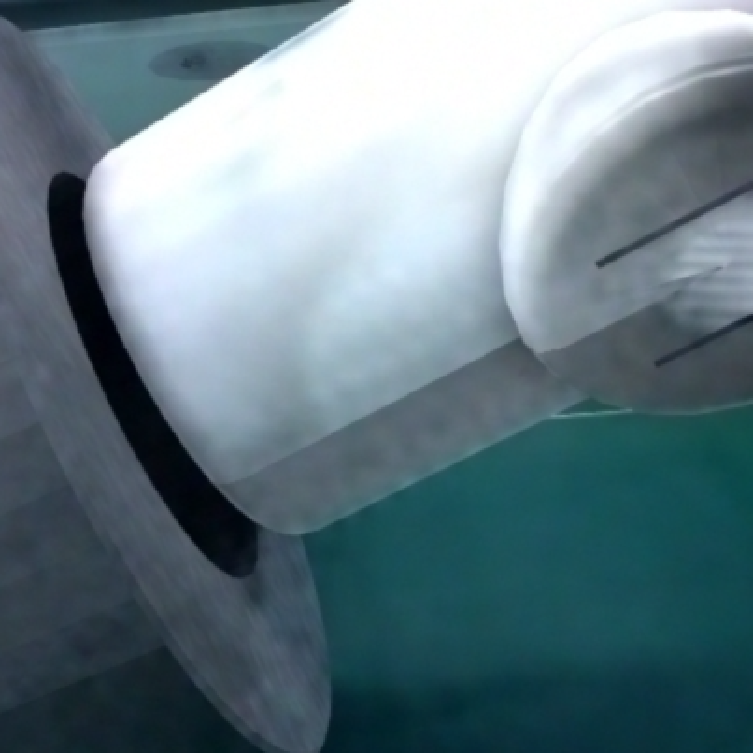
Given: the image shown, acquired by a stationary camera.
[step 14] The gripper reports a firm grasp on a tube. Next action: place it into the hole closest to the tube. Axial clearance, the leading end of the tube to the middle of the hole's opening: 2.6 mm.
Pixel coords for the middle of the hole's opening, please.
(158, 373)

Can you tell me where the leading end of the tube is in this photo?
(190, 354)

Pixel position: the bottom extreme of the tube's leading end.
(288, 534)

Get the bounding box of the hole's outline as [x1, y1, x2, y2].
[48, 173, 257, 577]

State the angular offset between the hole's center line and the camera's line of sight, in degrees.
77°

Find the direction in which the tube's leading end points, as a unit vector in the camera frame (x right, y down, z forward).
[-0.81, 0.44, 0.38]

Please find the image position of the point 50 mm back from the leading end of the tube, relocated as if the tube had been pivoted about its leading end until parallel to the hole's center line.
(653, 136)

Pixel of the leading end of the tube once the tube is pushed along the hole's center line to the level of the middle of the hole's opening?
(168, 364)

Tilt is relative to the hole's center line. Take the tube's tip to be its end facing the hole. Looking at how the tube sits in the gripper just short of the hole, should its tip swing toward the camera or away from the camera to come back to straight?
Its tip should swing 4° toward the camera.

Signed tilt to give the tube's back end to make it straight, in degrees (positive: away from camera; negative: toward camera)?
+4°

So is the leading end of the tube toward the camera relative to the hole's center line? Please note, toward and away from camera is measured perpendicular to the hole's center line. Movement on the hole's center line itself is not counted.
No

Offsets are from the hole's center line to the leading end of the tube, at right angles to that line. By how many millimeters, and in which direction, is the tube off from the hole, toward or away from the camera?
6 mm away from the camera

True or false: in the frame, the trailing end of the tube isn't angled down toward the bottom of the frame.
True
